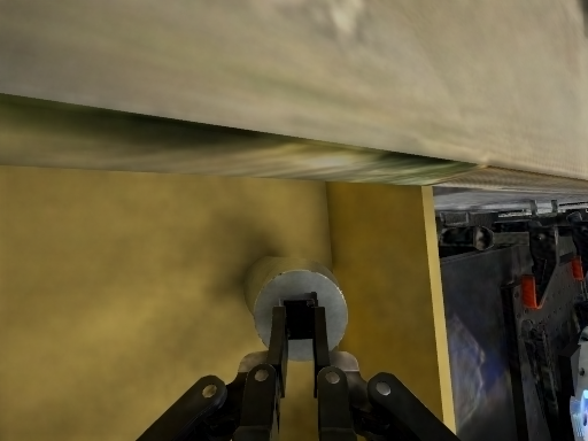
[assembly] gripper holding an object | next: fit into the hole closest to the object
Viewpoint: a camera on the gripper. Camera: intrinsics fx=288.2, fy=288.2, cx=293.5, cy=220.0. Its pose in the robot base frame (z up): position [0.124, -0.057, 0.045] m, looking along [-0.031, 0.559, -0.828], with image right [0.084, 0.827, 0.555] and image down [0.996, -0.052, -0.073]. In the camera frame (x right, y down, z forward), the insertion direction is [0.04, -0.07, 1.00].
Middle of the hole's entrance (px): (300, 316)
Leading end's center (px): (298, 316)
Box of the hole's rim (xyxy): [277, 291, 323, 340]
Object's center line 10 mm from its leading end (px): (298, 325)
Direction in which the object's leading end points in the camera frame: [0.01, -0.14, 0.99]
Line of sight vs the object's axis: 26.6°
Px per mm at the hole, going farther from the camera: 1.7
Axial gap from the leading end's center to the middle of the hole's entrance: 4 mm
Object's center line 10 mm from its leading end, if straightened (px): (298, 324)
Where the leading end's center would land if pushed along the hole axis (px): (298, 313)
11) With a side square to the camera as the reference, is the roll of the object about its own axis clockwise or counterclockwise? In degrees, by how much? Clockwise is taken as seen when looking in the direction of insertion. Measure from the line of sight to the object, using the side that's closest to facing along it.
Counterclockwise, 0.4°
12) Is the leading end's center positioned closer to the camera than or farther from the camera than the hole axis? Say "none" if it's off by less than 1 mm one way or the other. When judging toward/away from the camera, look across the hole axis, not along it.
Closer
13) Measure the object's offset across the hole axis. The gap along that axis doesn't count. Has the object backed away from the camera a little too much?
No
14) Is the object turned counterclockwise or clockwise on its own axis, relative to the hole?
Clockwise
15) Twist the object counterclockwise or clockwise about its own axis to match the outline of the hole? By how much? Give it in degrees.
Counterclockwise, 8.8°
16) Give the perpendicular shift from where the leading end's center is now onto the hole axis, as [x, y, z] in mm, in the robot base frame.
[1.6, 0.8, 0.4]
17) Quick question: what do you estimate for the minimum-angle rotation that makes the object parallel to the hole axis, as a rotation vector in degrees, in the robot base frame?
[1, -3, -3]
